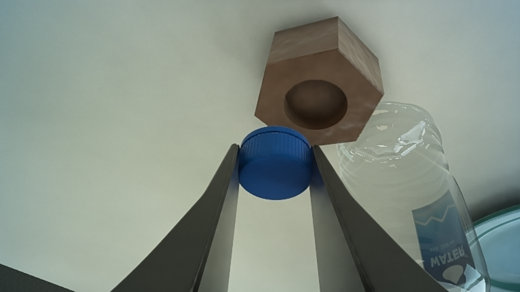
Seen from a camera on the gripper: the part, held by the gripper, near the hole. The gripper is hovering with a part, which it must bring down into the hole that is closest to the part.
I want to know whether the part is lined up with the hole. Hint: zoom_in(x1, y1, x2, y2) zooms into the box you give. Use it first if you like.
zoom_in(140, 0, 350, 210)
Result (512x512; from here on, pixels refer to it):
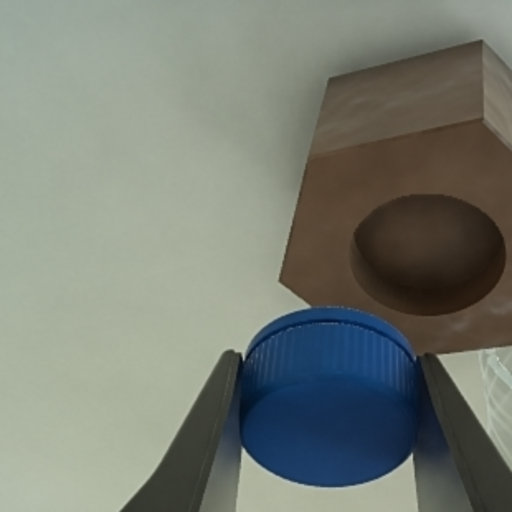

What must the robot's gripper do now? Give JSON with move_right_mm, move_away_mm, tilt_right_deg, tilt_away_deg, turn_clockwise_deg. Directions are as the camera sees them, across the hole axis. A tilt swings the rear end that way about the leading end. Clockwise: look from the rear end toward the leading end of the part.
{"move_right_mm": 15.4, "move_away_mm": -0.2, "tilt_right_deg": -6, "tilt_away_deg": 0, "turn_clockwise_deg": 0}

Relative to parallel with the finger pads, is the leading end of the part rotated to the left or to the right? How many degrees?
right, 2°
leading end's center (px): (329, 369)
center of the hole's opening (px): (426, 259)
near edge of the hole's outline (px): (436, 193)
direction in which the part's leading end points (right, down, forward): [0.06, -0.71, 0.70]
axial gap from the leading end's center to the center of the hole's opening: 33.4 mm
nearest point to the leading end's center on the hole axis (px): (418, 379)
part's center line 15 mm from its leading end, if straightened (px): (318, 436)
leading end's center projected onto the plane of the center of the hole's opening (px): (350, 251)
